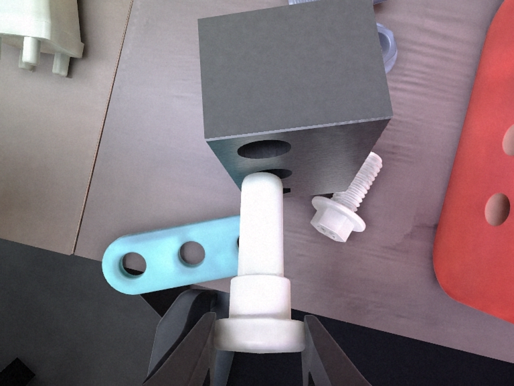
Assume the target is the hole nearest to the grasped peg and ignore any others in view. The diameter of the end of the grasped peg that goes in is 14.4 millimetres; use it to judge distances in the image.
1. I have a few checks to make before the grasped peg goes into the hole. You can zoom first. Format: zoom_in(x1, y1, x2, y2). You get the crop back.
zoom_in(160, 100, 360, 300)
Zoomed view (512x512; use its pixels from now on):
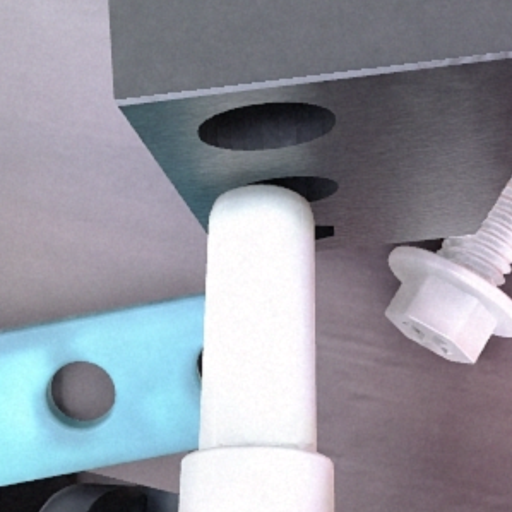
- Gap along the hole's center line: 2 mm

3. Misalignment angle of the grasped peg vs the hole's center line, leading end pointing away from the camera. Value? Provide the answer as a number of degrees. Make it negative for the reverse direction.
13

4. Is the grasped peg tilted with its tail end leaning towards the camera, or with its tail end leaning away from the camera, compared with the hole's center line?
Towards
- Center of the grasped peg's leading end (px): (261, 202)
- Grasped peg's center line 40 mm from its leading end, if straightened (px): (289, 500)

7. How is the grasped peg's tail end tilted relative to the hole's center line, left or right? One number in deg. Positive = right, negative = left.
-5

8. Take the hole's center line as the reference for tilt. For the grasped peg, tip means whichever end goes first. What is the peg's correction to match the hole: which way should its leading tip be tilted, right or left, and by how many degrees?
Left, 5 degrees
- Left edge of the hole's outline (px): (228, 198)
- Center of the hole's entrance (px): (284, 192)
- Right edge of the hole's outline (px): (339, 187)

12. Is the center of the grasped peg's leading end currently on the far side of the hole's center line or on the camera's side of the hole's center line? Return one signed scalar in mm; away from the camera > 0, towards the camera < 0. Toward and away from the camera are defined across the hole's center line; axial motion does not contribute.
-3

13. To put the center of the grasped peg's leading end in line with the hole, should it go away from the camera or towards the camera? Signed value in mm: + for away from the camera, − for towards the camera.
3
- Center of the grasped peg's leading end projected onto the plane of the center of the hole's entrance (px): (260, 189)
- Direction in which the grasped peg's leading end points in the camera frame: [0.02, -0.91, 0.42]
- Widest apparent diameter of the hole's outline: 110 px
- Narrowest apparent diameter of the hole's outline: 29 px
